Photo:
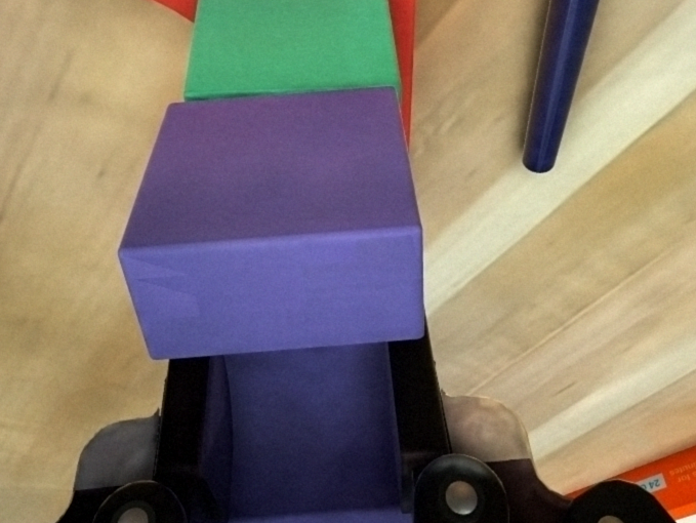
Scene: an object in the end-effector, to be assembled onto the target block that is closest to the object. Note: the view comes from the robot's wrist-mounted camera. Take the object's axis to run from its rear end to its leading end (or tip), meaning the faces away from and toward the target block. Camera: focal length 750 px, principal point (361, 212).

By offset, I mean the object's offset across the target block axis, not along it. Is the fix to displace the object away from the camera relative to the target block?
Yes
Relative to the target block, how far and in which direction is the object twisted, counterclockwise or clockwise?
It's twisted 2° counterclockwise.
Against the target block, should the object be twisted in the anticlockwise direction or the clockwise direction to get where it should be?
clockwise
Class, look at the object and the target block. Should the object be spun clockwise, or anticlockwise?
clockwise
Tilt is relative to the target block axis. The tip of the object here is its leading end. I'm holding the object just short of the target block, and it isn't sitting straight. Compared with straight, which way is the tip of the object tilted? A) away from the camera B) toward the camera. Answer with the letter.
A
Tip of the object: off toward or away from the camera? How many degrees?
Away, 12°
